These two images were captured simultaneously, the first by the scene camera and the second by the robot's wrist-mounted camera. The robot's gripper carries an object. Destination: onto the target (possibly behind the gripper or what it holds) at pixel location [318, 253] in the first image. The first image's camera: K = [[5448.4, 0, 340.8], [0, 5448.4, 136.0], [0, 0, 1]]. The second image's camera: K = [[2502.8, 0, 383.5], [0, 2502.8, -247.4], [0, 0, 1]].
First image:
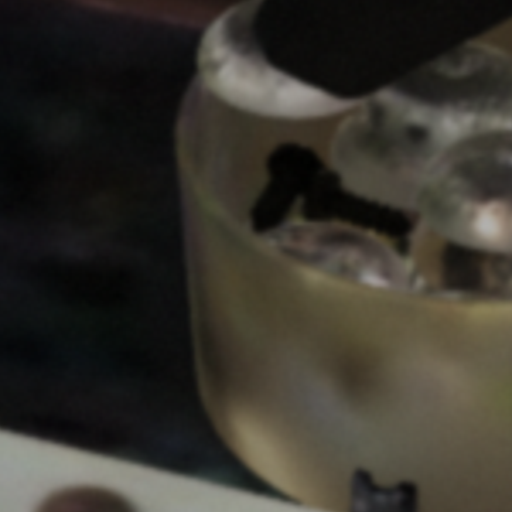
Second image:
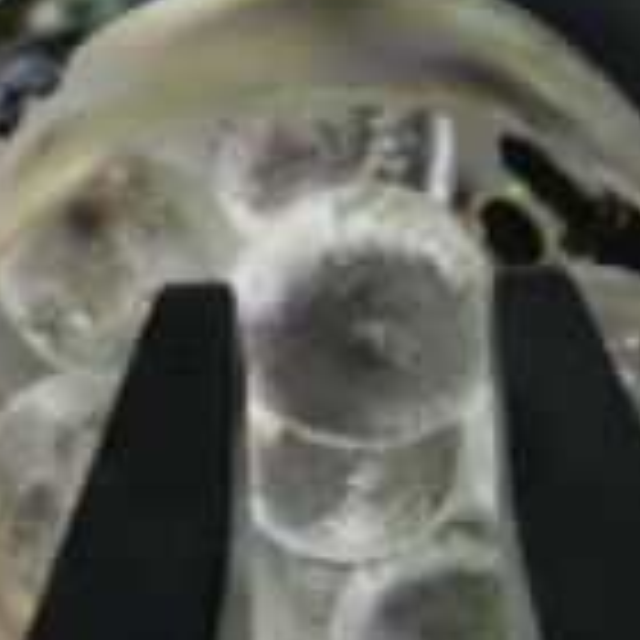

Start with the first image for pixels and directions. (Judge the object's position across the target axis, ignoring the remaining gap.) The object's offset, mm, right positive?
-2 mm
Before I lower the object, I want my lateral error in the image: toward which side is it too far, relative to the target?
The left.
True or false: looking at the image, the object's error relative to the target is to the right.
False
